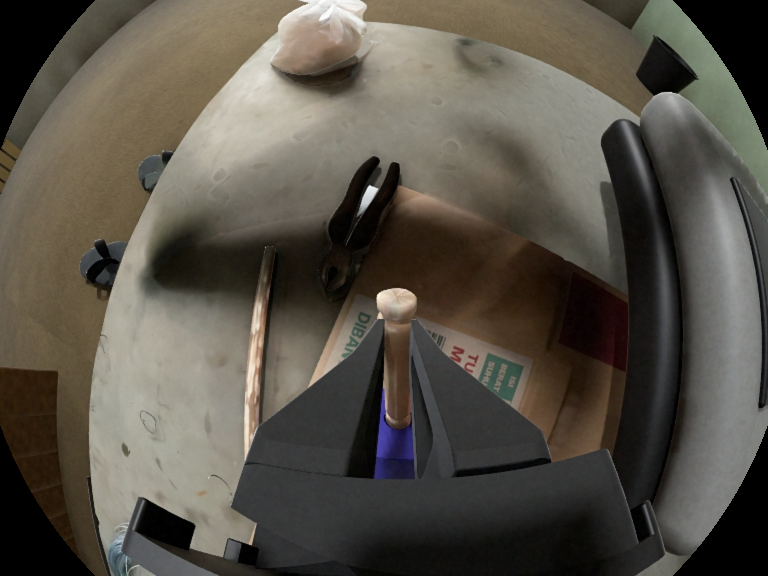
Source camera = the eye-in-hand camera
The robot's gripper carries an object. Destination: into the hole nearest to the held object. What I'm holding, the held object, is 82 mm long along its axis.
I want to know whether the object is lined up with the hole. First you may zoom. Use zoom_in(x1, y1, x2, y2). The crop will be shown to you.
zoom_in(340, 320, 470, 450)
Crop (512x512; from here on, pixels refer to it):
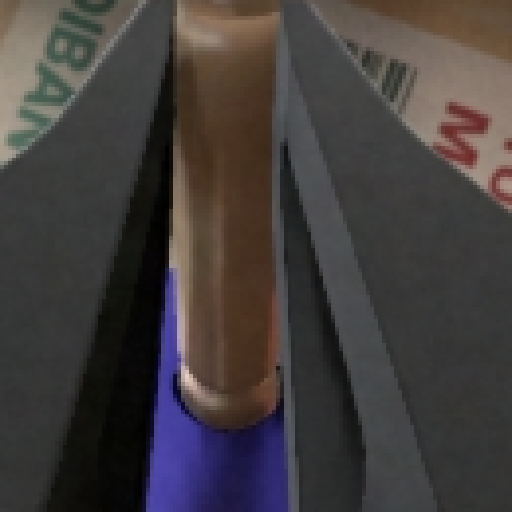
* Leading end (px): [228, 392]
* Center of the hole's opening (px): [224, 391]
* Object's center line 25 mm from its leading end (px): [228, 283]
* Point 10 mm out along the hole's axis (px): [231, 347]
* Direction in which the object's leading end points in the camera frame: [0.04, 0.89, 0.45]
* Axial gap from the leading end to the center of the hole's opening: 3 mm
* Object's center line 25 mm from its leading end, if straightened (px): [248, 271]
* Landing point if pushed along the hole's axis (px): [226, 405]
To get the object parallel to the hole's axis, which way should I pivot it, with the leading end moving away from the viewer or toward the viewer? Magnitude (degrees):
Toward, 6°
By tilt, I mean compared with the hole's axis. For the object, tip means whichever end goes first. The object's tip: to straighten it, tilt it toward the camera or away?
Toward, by 6°.
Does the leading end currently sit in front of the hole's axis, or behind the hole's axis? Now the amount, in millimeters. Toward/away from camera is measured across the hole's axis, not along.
In front, 3 mm
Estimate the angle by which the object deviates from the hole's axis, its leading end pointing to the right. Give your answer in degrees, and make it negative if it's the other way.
6
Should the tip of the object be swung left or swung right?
It should be swung left.
